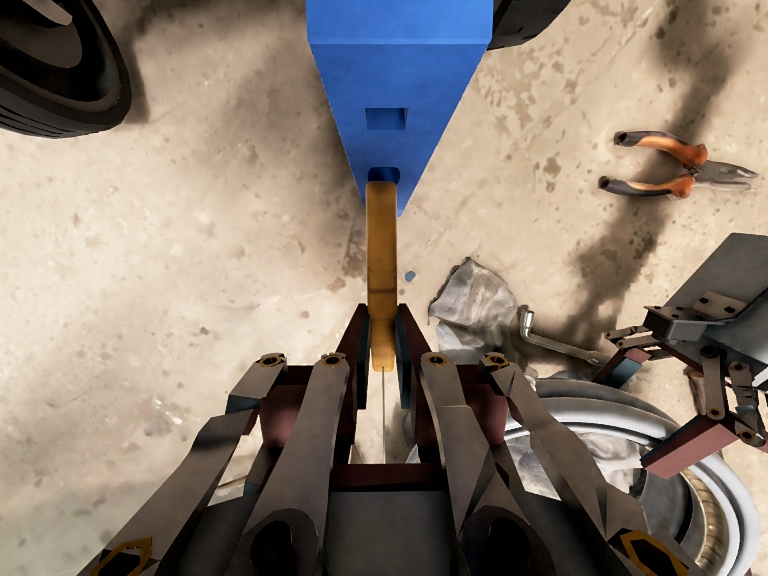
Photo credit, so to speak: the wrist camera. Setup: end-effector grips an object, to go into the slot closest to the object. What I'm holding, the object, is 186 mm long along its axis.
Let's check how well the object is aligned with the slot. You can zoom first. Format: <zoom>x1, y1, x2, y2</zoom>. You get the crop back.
<zoom>180, 150, 520, 490</zoom>
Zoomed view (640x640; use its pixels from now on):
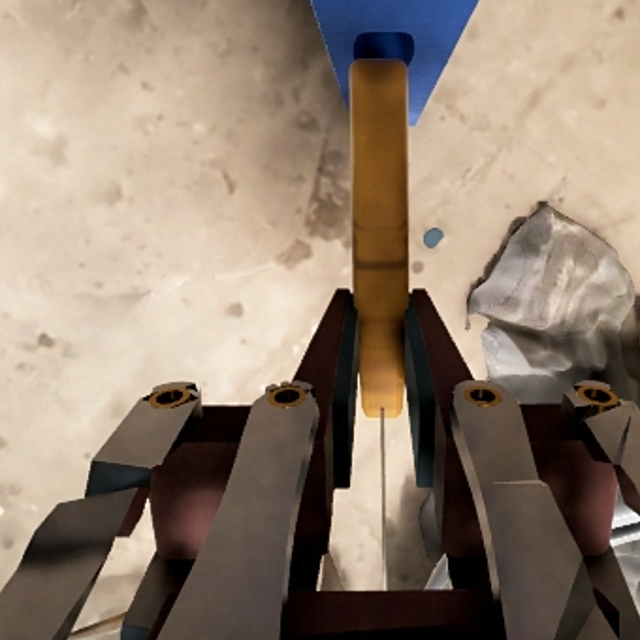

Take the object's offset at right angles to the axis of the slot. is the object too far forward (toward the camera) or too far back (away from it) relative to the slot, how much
too far forward, 3.5 mm

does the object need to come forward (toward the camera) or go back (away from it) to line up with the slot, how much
back, 3.5 mm

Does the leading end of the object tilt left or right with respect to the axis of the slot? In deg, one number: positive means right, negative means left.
0.0

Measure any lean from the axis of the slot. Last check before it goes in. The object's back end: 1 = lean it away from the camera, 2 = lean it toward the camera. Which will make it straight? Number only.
1

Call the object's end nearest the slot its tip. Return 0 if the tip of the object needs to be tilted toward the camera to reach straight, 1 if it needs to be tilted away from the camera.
0
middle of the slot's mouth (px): (383, 54)
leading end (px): (378, 66)
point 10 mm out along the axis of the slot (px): (384, 89)
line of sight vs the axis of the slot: 73.6°
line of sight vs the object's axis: 69.2°
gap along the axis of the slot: 4.2 mm
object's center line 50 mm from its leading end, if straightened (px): (380, 236)
